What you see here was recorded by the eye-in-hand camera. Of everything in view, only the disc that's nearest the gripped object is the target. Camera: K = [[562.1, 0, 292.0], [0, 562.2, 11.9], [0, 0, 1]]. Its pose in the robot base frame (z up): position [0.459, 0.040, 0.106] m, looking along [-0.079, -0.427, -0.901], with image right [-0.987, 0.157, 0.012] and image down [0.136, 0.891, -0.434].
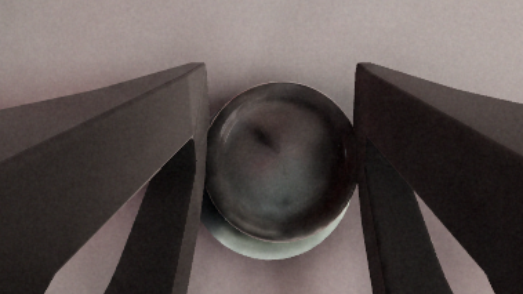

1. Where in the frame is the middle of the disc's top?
[271, 167]
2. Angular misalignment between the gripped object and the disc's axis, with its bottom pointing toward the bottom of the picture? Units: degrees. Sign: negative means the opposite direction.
2.2
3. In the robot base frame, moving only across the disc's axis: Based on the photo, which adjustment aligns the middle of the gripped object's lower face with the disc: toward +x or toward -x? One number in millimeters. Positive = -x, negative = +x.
-2
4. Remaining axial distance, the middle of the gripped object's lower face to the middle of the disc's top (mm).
Unclear from nearly end-on: about 0 to 12 mm. A look from the side would help.
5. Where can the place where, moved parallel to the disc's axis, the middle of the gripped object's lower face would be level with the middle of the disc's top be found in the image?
[281, 163]
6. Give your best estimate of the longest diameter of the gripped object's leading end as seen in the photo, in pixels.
157
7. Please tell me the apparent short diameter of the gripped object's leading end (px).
155
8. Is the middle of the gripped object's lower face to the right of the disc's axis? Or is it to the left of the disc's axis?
right
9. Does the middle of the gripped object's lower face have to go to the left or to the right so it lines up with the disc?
left
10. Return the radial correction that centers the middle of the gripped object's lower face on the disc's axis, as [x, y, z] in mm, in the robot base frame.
[1.9, 0.5, 0.0]
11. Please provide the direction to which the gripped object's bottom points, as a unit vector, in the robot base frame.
[0.00, 0.04, -1.00]
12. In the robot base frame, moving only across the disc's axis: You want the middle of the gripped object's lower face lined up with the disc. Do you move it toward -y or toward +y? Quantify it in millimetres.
0 mm
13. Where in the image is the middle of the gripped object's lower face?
[281, 159]
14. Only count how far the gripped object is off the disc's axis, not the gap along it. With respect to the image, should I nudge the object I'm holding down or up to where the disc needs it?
down
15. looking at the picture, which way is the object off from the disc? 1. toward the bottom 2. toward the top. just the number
2
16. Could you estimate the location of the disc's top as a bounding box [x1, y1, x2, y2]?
[189, 88, 354, 257]
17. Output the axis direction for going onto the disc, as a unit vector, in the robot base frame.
[0.00, 0.00, -1.00]
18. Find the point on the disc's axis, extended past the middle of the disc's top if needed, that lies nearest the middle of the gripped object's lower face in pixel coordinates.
[271, 163]
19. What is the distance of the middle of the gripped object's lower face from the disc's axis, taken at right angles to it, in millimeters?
2
